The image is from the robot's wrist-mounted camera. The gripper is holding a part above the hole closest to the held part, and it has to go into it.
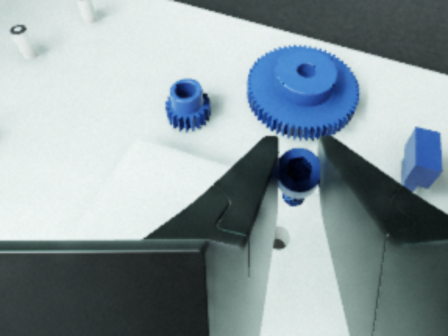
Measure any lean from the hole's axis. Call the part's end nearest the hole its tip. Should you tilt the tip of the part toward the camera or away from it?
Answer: toward
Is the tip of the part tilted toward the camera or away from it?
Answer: away
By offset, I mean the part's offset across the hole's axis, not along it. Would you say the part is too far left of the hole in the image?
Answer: No
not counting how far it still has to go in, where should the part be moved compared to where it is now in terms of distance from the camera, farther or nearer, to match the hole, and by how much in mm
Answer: nearer, 2.0 mm
